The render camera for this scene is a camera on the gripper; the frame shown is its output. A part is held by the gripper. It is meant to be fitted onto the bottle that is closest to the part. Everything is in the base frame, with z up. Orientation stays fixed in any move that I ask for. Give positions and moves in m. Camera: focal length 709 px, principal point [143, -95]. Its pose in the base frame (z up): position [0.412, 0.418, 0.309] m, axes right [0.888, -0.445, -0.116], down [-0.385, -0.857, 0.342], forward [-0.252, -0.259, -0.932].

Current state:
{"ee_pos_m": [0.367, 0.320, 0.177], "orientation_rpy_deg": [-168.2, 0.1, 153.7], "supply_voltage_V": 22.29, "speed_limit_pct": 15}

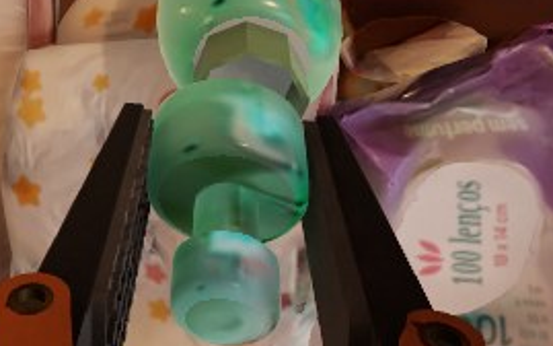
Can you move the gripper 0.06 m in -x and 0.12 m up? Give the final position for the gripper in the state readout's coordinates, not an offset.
[0.307, 0.320, 0.297]
